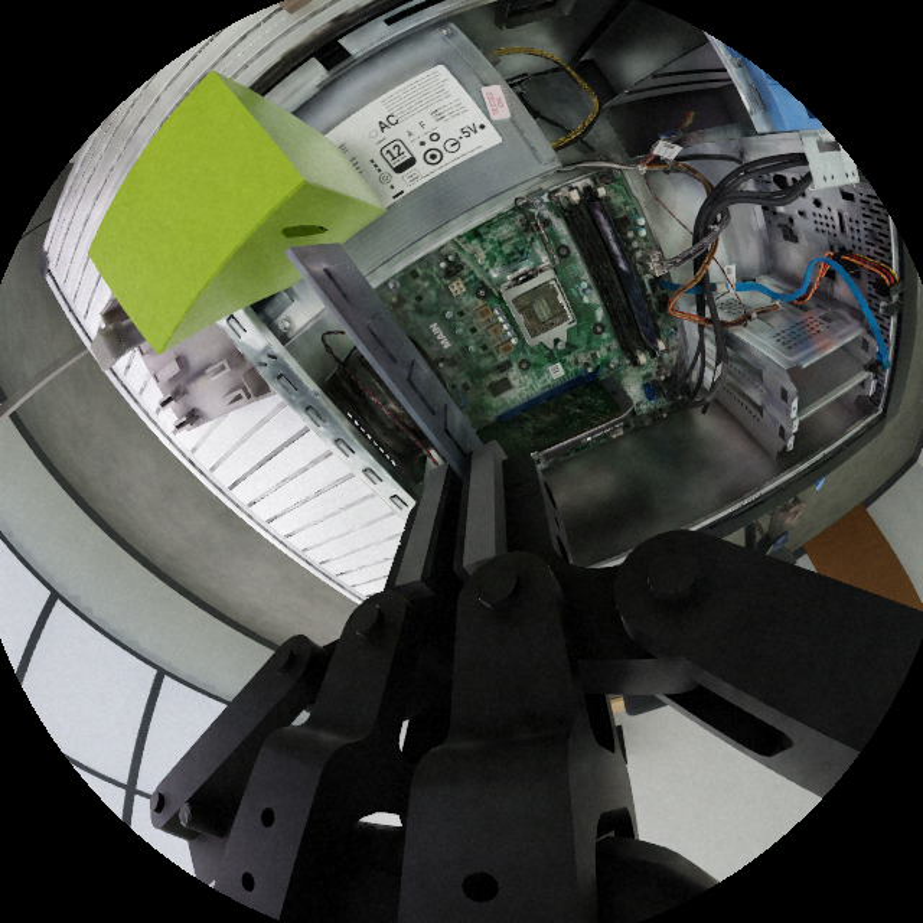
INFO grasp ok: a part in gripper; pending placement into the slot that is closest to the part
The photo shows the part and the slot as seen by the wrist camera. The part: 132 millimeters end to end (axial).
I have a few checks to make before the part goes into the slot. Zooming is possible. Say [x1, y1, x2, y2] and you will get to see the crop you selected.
[140, 0, 600, 460]
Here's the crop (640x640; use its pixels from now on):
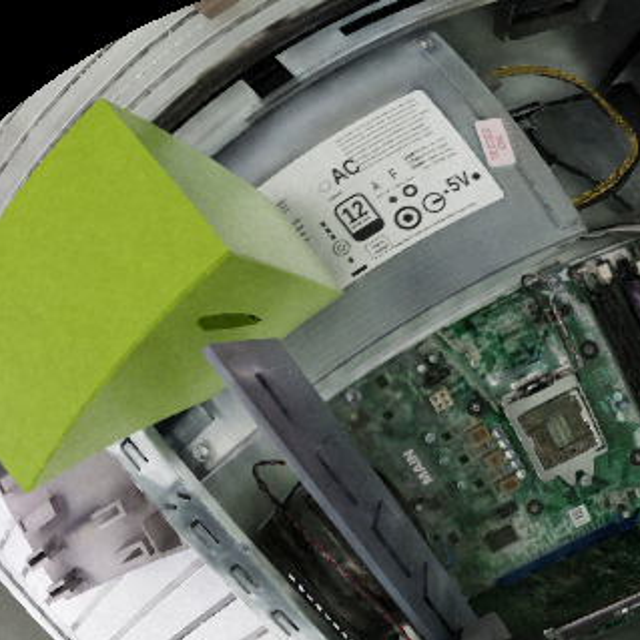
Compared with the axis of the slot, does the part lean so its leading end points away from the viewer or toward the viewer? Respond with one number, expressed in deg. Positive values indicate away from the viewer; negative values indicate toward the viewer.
0
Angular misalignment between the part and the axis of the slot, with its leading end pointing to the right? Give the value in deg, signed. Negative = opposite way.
1
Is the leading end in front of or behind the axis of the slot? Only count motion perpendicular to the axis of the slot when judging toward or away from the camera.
in front
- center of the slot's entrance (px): [232, 321]
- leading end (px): [245, 342]
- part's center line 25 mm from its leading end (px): [342, 471]
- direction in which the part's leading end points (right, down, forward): [-0.51, -0.67, -0.54]
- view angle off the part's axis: 79 degrees
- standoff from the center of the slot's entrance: 8 mm
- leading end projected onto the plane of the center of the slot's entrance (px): [213, 301]
